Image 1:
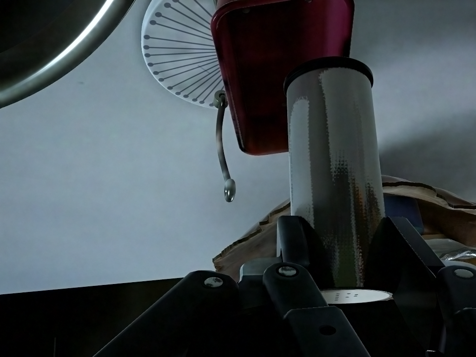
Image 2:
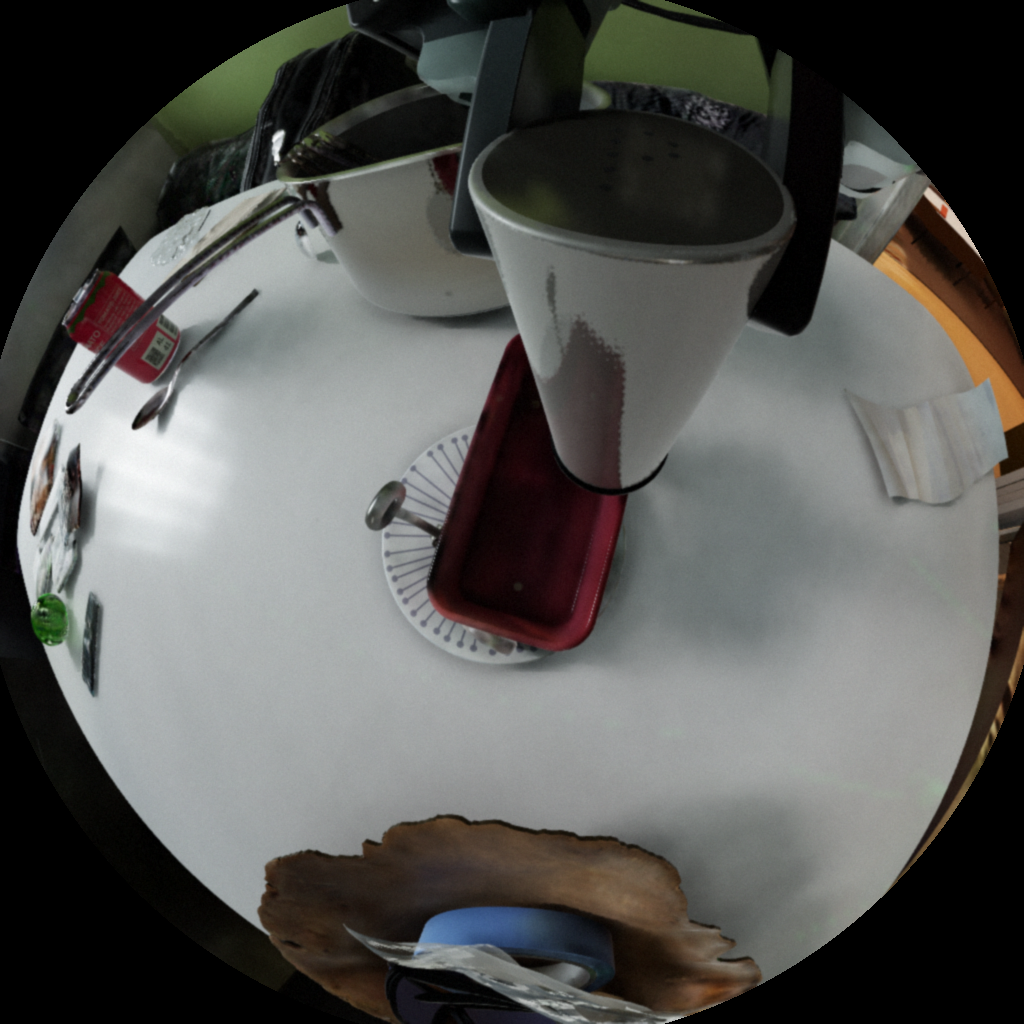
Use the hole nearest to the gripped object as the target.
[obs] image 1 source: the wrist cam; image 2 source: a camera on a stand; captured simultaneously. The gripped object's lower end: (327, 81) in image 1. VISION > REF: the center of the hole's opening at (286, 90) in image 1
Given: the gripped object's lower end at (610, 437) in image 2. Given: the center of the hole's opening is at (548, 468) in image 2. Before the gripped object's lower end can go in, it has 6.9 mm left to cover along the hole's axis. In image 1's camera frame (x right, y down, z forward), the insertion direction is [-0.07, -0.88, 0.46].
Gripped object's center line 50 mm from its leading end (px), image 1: (336, 204)
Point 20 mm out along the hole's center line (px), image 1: (292, 131)
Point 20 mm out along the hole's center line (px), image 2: (547, 442)
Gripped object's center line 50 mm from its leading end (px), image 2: (623, 334)
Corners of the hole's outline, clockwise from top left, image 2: (519, 329), (646, 358), (579, 650), (427, 603)
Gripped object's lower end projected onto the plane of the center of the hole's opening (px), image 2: (606, 446)
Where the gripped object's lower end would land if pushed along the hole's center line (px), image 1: (324, 68)
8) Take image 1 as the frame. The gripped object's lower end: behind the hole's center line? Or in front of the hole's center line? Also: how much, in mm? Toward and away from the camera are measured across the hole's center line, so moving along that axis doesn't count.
In front, 10 mm
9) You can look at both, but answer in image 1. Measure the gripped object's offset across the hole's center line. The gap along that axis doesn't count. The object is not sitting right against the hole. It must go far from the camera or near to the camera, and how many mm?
Far from the camera, by 10 mm.
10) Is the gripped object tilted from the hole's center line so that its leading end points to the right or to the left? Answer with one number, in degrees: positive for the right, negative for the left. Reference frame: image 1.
+5.6
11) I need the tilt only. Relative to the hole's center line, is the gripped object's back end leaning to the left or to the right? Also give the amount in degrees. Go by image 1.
Left, 5.6°
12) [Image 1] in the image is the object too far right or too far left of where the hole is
too far right
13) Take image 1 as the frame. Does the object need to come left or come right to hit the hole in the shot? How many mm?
Left, 16 mm
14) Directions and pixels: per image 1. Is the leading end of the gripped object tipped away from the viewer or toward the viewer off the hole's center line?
Toward
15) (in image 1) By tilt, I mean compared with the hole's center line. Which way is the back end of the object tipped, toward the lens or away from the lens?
Away from the lens
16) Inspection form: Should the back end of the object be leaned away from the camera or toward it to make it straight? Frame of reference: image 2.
The back end should be leaned 4.8° away from the camera.
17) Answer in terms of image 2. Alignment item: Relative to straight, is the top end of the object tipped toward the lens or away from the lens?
The top end is tipped 4.8° toward the lens.
